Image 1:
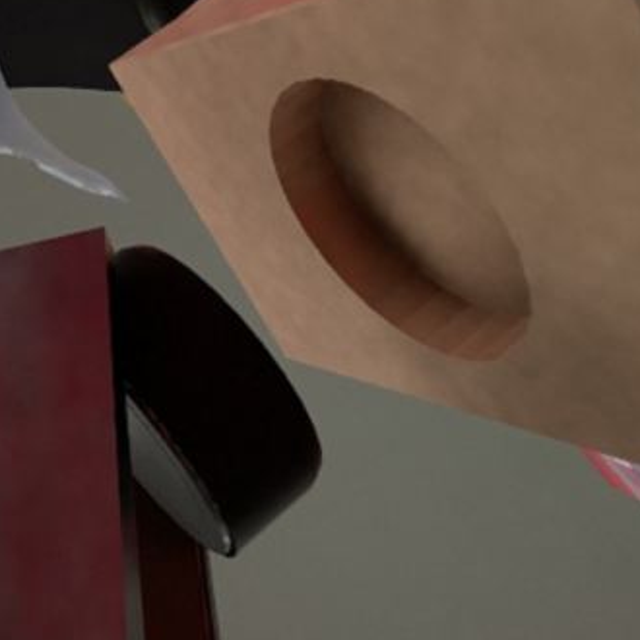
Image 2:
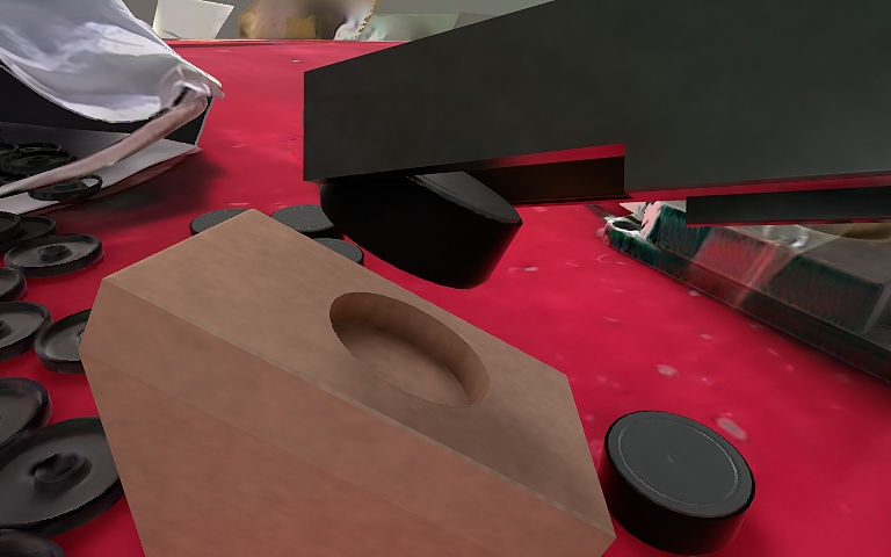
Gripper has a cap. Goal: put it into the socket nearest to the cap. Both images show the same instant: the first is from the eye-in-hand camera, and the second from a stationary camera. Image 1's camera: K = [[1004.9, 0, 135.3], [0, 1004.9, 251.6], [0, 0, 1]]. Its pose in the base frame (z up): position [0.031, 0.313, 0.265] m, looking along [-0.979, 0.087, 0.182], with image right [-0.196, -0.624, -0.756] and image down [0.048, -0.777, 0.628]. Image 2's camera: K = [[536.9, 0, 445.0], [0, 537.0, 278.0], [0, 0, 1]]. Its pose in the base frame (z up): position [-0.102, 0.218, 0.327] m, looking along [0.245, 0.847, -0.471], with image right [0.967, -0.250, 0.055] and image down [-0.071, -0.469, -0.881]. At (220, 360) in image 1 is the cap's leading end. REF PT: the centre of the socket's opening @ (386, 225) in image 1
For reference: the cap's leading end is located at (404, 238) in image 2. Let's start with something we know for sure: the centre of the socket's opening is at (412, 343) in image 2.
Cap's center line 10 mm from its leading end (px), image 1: (154, 414)
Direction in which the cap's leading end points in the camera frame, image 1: [0.77, -0.58, 0.27]
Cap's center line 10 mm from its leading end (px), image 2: (429, 190)
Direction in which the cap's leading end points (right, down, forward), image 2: [-0.47, 0.82, 0.31]
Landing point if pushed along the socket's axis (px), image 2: (356, 327)
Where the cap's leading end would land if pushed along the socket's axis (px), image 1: (347, 257)
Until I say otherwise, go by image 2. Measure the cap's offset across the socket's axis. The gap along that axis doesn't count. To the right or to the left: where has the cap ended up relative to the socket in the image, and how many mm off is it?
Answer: To the left, 11.6 mm
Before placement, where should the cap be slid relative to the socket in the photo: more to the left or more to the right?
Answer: It should be slid more to the right.
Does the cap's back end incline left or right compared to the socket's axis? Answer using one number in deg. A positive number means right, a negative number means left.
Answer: 0
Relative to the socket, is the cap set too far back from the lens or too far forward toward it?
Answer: Too far forward toward the lens, 5.9 mm.
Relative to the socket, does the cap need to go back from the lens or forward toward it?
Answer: Back from the lens, 5.9 mm.
